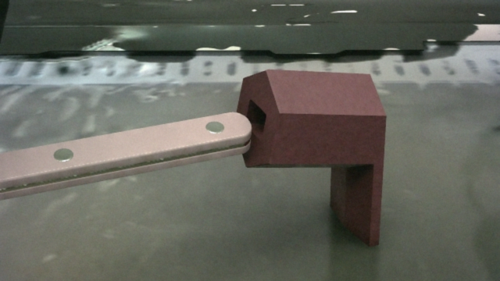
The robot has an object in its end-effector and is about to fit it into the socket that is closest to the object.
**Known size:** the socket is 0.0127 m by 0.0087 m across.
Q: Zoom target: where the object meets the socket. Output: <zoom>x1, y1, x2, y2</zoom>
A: <zoom>120, 40, 300, 220</zoom>
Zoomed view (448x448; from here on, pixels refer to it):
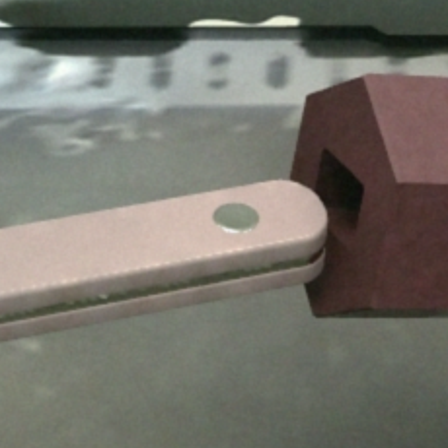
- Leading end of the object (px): (322, 225)
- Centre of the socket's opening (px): (337, 198)
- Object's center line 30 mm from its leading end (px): (84, 268)
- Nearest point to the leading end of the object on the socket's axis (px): (327, 197)
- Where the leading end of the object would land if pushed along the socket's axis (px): (331, 226)
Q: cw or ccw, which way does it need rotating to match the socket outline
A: ccw
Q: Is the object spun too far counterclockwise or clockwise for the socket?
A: Clockwise
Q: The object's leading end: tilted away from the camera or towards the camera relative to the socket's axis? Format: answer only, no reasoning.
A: Towards
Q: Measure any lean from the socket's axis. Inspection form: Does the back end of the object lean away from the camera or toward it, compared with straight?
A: The back end leans 6° away from the camera.
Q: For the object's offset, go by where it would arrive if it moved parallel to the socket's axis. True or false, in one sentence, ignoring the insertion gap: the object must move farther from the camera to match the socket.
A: False, it must not move farther from the camera.
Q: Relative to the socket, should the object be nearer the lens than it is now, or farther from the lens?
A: Nearer
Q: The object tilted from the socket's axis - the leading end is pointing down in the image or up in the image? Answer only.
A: Up
